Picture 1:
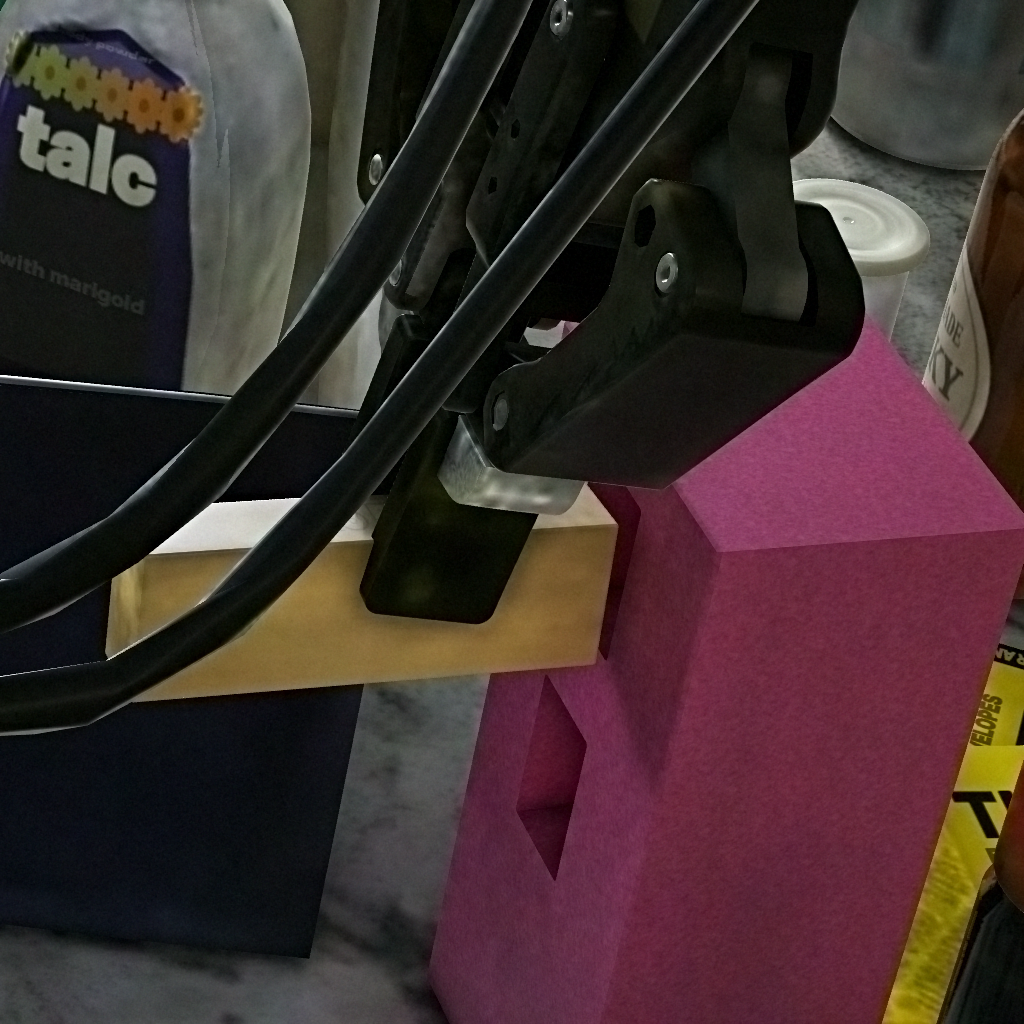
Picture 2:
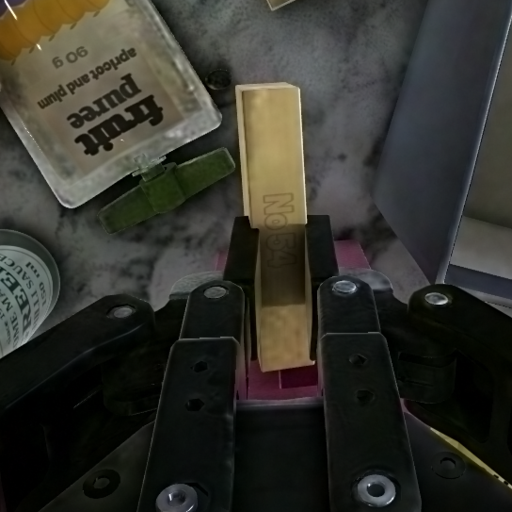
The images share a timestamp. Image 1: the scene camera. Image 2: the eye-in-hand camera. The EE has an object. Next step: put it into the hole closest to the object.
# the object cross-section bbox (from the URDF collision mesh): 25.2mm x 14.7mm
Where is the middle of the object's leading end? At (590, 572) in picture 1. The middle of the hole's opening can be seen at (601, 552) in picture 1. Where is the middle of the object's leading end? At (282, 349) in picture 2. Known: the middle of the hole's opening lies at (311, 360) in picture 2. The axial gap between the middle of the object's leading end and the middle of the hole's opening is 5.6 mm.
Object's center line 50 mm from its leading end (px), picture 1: (286, 594)
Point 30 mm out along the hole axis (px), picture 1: (425, 565)
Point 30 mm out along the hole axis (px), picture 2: (304, 262)
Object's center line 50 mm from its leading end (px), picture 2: (271, 178)
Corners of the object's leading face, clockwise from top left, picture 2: (252, 334), (300, 328), (315, 365), (261, 373)
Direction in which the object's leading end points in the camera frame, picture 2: [0.04, 0.98, 0.17]
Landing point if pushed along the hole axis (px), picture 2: (283, 367)
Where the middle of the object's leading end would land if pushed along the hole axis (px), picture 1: (623, 570)
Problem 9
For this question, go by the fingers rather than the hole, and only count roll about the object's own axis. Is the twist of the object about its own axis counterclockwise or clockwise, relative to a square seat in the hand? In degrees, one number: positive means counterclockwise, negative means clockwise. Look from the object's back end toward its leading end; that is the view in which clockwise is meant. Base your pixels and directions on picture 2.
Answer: 8
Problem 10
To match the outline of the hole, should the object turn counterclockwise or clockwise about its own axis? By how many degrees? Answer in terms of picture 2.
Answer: Clockwise, 6 deg
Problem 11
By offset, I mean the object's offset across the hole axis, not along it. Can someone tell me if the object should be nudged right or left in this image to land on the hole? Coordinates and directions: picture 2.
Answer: It should be nudged right.
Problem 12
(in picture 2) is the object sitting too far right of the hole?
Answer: no
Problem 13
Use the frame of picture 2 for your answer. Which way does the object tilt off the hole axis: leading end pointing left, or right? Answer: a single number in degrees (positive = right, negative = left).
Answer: -1
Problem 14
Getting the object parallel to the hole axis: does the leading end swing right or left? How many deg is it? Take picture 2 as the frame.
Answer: Right, 1 deg
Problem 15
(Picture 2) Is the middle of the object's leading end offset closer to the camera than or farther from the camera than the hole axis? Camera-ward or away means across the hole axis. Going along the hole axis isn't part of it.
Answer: Closer
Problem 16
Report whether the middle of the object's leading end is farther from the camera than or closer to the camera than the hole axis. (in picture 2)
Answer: Closer
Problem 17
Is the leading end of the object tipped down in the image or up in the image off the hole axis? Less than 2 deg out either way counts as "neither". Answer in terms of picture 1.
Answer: neither
